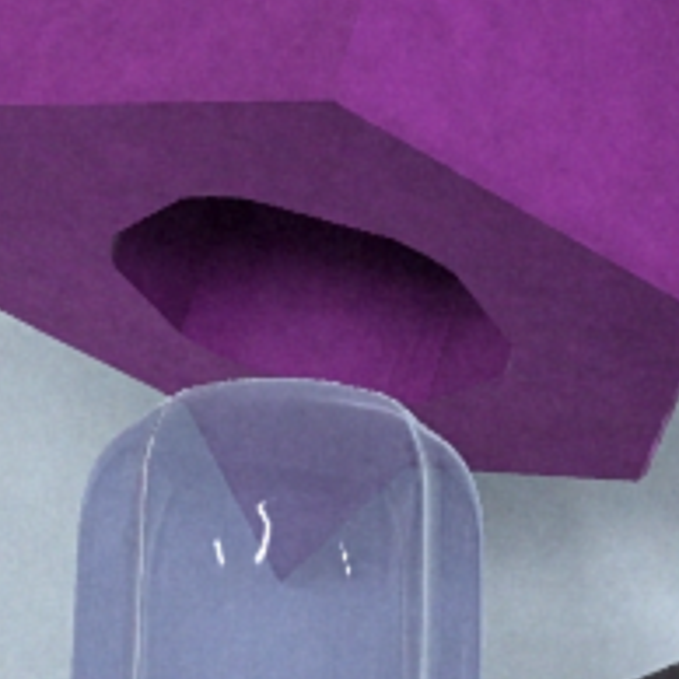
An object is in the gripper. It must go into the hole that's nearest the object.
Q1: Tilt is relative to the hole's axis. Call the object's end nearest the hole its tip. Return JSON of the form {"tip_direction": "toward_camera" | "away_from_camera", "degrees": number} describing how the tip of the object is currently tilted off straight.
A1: {"tip_direction": "away_from_camera", "degrees": 3}
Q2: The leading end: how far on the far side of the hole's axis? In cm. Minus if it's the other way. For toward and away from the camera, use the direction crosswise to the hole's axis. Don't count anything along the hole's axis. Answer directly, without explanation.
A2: -0.6
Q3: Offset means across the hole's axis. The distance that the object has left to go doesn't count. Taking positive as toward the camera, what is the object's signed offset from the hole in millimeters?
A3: +6 mm
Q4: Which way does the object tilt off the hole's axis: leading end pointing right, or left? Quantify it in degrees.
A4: 14 degrees left
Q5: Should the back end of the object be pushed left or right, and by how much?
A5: Left, 14°
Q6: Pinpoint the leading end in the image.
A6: (283,416)
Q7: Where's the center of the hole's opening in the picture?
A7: (309,305)
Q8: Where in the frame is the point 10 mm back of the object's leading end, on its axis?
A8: (278,616)
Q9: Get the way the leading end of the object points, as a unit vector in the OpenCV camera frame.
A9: [0.03, -0.94, 0.34]
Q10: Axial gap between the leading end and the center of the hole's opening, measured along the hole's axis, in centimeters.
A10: 0.9 cm
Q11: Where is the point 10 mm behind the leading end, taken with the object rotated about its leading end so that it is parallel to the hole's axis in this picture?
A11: (223,609)
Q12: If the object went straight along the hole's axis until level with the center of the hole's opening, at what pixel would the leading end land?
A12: (333,255)
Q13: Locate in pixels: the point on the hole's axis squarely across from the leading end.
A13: (261,460)
